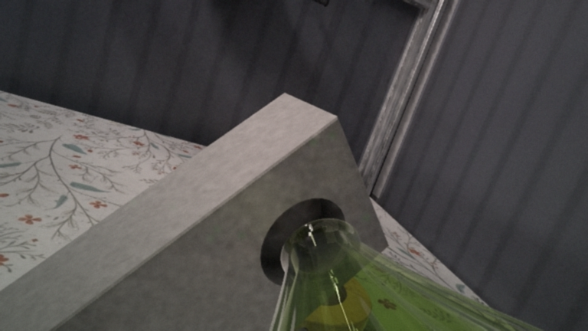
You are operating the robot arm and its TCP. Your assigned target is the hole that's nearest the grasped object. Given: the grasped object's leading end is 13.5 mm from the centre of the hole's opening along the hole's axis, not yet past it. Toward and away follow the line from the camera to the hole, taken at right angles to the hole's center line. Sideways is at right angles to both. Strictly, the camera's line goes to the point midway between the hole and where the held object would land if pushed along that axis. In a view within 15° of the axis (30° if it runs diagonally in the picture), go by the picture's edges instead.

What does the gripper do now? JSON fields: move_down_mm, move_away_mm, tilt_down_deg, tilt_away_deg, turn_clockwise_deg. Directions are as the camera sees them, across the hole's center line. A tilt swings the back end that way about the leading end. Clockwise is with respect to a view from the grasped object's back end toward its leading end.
{"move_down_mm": 2.3, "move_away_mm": 6.5, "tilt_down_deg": -18, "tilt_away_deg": 5, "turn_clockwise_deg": 0}
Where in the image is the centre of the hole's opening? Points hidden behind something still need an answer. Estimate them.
[305, 243]
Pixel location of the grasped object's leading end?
[319, 249]
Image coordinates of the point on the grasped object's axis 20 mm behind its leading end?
[336, 290]
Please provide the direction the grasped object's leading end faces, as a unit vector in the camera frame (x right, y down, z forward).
[-0.23, -0.50, 0.83]
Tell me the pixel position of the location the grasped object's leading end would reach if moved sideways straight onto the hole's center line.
[324, 261]
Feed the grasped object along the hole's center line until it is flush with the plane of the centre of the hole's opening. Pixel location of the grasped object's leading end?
[301, 231]
